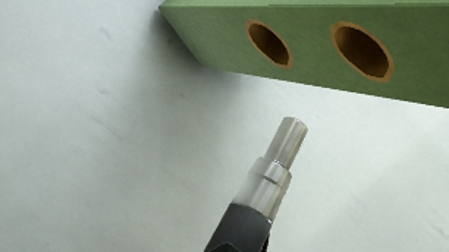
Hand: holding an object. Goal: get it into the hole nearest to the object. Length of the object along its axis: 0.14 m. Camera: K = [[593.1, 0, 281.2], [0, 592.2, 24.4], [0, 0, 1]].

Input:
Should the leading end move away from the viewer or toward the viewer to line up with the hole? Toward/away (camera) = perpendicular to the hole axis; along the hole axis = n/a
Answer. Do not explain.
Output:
toward
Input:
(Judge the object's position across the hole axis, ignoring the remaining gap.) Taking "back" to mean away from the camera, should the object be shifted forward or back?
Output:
forward
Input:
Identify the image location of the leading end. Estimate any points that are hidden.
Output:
[296, 123]
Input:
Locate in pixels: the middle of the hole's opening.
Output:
[361, 52]
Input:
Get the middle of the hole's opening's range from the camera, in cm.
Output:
14.2 cm
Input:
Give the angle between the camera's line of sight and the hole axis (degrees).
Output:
61°
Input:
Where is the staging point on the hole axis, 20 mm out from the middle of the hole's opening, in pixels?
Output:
[309, 111]
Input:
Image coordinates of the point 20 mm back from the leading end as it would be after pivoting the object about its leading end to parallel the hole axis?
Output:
[235, 191]
